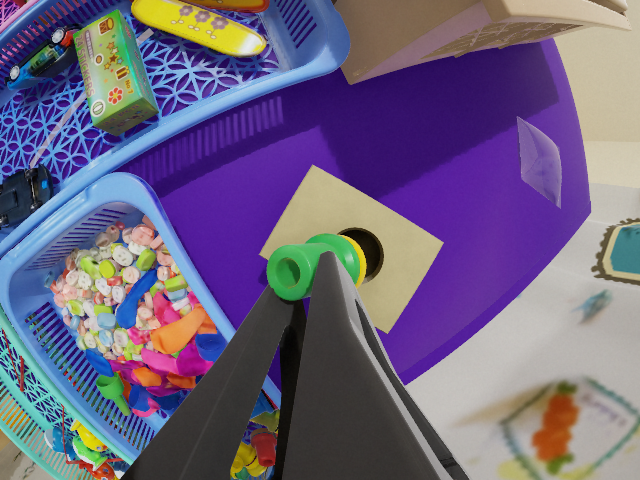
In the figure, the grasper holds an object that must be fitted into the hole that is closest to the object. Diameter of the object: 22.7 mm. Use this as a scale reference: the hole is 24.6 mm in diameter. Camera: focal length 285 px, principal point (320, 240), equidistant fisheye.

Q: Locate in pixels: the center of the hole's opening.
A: (355, 256)
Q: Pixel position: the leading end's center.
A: (337, 265)
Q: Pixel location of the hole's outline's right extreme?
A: (384, 256)
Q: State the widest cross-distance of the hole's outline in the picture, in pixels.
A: 58 px
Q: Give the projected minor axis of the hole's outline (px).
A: 57 px
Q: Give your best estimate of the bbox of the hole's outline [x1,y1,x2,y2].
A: [326, 227, 383, 285]
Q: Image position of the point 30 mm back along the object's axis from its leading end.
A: (290, 272)
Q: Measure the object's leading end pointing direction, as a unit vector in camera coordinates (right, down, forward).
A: [0.49, 0.01, 0.87]
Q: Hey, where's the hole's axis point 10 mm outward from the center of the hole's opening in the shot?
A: (354, 257)
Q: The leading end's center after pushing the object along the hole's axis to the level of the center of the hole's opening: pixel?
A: (340, 262)
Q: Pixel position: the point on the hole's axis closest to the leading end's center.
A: (354, 258)
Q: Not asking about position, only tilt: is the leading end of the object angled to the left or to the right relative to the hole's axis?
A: Right
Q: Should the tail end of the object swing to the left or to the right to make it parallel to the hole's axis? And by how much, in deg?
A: Right, 22 degrees
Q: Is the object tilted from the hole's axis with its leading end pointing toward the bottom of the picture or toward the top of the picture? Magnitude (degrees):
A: 0 degrees
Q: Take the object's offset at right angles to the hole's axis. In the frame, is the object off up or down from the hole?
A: down
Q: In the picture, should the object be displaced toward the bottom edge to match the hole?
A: No
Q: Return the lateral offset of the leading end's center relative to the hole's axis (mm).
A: 6.7 mm
